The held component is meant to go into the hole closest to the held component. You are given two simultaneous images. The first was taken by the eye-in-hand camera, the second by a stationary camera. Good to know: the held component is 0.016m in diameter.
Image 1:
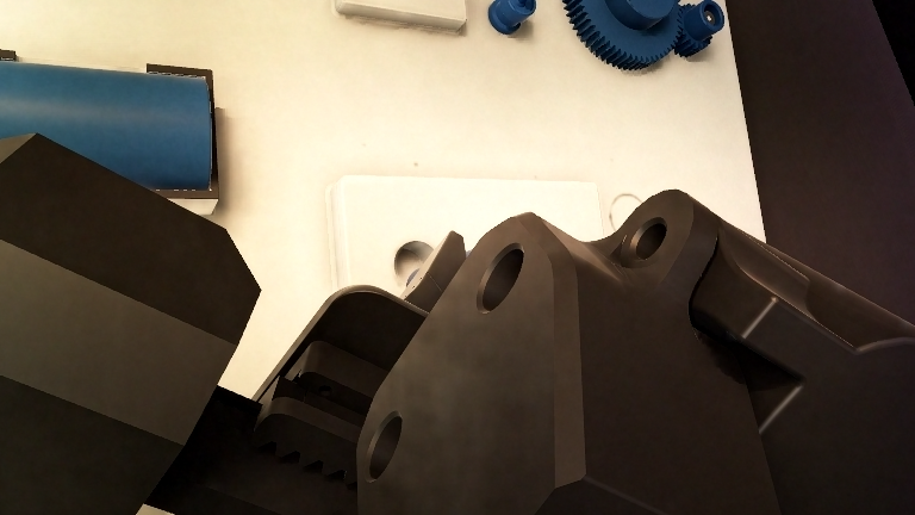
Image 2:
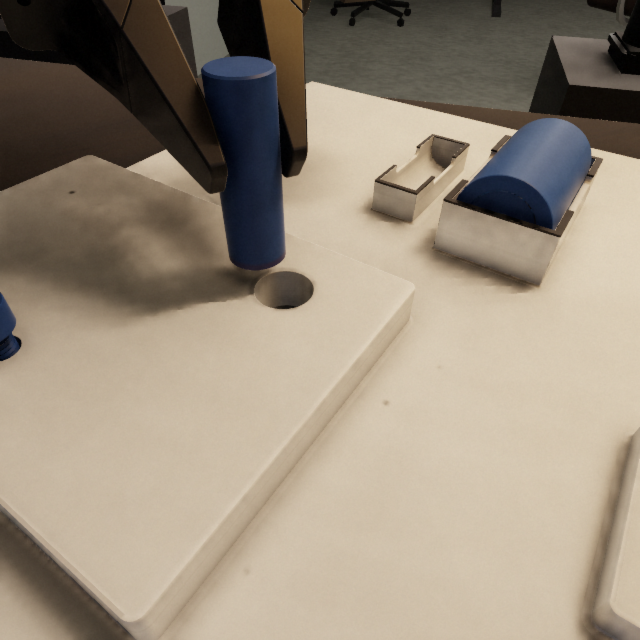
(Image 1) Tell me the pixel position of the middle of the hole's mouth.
[418, 265]
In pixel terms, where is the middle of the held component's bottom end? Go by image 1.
[428, 290]
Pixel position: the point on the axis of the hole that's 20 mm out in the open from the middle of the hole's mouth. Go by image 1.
[443, 255]
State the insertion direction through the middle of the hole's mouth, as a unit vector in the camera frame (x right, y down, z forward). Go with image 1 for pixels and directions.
[-0.44, 0.17, 0.88]
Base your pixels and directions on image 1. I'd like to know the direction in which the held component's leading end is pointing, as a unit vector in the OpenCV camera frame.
[-0.44, 0.15, 0.88]
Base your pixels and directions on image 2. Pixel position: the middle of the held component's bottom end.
[257, 254]
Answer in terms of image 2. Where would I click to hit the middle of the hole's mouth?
[283, 289]
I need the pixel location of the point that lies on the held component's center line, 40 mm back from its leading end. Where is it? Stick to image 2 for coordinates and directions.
[242, 109]
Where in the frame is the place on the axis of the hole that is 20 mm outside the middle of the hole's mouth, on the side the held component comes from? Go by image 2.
[281, 229]
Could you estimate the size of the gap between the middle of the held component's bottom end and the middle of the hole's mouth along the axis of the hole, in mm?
7.8 mm
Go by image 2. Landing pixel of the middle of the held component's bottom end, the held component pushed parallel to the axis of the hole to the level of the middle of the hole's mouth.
[259, 276]
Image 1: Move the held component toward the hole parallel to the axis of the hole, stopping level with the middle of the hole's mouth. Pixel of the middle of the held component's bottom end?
[418, 293]
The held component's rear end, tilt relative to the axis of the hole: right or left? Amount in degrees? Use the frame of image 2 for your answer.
Left, 1°
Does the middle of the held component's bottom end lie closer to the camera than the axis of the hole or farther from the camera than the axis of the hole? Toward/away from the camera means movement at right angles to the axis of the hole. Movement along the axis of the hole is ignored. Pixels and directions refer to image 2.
Farther
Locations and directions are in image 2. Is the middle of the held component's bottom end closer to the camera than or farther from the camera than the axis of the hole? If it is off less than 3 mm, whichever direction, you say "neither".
Farther
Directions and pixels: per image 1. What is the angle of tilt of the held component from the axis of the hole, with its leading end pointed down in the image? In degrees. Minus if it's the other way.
-1
